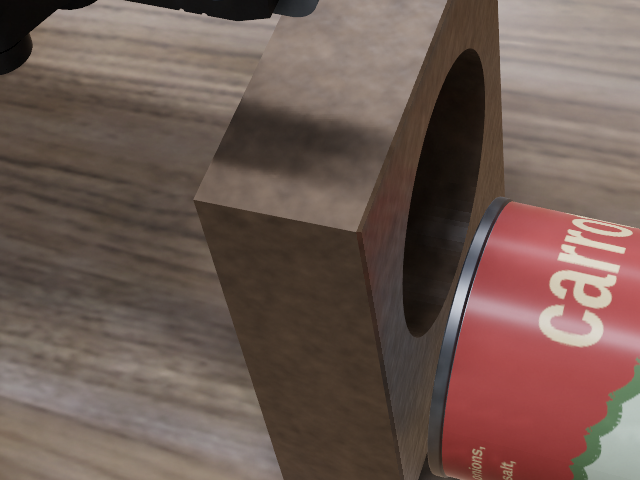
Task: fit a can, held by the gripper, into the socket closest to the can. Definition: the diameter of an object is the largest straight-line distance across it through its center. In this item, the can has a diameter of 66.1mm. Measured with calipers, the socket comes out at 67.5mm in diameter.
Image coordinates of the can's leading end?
(468,335)
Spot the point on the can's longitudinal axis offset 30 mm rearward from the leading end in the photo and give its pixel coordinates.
(596,366)
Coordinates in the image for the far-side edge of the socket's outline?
(472,205)
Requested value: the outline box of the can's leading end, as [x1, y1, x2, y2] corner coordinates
[426, 196, 506, 474]
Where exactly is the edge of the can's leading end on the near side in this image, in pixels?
(442,337)
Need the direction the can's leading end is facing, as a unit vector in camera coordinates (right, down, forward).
[-0.94, -0.22, 0.27]
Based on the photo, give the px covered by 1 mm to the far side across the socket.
0.9
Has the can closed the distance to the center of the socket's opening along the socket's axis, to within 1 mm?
No
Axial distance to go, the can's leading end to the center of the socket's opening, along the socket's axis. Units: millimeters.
10.5 mm
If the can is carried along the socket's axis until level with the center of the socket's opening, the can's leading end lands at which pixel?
(425,325)
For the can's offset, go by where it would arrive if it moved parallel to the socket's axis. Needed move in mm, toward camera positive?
5.6 mm
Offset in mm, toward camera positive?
-5.6 mm
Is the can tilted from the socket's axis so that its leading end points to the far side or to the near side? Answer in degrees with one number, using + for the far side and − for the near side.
-1
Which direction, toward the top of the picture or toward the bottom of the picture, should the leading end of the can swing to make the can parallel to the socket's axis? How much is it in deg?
Down, 1 degree
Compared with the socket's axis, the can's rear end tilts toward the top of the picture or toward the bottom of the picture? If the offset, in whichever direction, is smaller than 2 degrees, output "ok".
ok
